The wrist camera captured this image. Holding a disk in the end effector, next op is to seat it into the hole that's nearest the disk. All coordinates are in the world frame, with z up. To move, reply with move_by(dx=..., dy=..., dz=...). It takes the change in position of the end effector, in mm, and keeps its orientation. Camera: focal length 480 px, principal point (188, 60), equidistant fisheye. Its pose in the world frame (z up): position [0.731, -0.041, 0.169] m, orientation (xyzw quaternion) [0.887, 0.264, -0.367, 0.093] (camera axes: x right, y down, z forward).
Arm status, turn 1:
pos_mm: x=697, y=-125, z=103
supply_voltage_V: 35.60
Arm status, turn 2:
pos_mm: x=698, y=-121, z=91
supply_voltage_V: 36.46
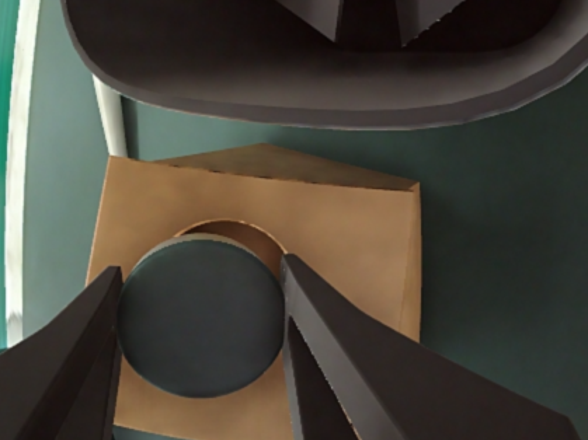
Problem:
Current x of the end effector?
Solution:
698 mm
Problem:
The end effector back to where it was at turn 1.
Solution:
move_by(dx=-1, dy=-4, dz=12)
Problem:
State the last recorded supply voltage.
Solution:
36.46 V
